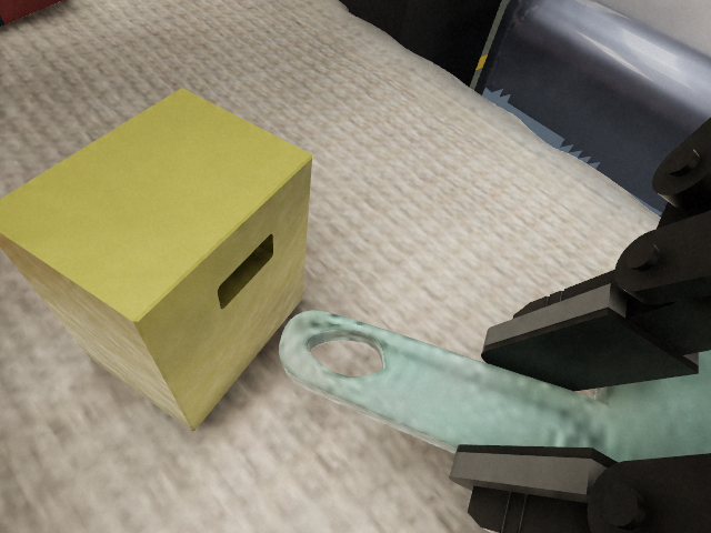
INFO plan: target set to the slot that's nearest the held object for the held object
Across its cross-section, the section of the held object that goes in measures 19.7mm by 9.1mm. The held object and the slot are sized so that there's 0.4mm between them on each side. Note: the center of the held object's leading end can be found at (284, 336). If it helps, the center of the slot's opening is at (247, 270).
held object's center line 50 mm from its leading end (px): (476, 408)
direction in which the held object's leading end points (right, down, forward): [-0.93, -0.31, 0.18]
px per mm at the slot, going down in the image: 4.1
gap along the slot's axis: 13.7 mm
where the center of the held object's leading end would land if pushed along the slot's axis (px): (241, 309)
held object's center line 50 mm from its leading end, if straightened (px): (460, 445)
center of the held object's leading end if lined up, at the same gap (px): (294, 298)
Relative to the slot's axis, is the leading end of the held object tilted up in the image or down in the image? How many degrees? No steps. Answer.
down, 11°
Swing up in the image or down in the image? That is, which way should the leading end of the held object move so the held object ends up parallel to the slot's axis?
up
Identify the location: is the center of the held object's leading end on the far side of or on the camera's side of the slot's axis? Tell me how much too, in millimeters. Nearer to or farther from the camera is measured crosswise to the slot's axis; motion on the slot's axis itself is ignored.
far side, 10.6 mm
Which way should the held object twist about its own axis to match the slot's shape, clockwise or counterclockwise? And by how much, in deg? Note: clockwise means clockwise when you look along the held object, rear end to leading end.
clockwise, 8°
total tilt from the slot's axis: 11°
